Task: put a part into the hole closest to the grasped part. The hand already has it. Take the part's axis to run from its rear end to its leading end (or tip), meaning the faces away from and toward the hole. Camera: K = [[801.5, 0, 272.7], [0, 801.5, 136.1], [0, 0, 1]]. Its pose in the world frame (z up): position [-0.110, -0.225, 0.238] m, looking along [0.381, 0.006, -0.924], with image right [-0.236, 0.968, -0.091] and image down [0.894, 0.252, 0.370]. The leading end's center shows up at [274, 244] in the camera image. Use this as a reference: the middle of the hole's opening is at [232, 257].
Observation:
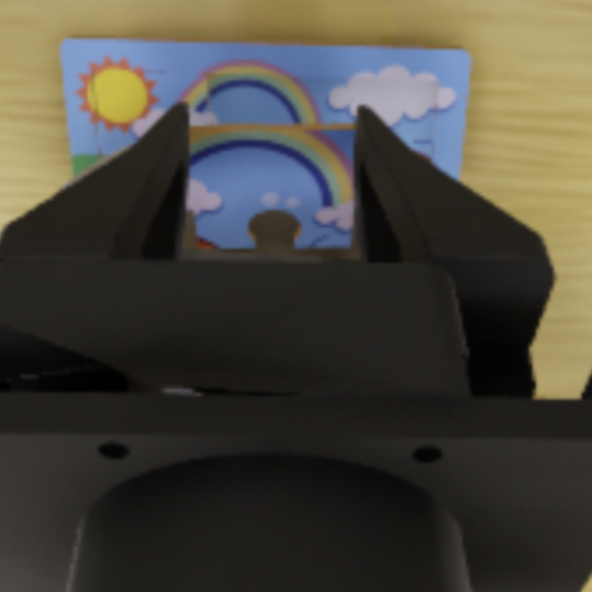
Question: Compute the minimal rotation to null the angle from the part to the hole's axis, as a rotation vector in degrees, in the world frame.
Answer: [0, -1, -1]

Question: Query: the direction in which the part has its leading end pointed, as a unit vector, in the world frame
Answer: [0.93, 0.22, -0.31]

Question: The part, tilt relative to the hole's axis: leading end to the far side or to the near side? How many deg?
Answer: 1.1 degrees to the far side

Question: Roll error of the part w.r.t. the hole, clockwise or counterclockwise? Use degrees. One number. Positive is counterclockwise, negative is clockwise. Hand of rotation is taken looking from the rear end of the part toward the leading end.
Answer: 6.0

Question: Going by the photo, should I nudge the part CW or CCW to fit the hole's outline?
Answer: Nudge it 6.0° CW.

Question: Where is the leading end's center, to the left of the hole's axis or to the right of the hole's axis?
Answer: Right

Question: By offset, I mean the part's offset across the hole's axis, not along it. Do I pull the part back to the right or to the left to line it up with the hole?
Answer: left

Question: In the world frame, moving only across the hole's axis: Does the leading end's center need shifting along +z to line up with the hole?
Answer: Yes

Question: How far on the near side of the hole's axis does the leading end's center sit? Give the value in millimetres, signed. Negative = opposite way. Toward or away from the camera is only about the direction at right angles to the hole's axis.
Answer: -1.9
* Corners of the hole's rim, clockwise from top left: [103, 242], [366, 260], [366, 273], [99, 253]
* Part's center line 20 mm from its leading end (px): [273, 193]
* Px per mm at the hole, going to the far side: 2.7
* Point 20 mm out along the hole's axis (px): [229, 205]
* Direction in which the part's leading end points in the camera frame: [0.02, 0.77, 0.64]
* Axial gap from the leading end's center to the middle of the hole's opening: 2.2 mm
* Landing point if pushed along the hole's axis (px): [274, 250]
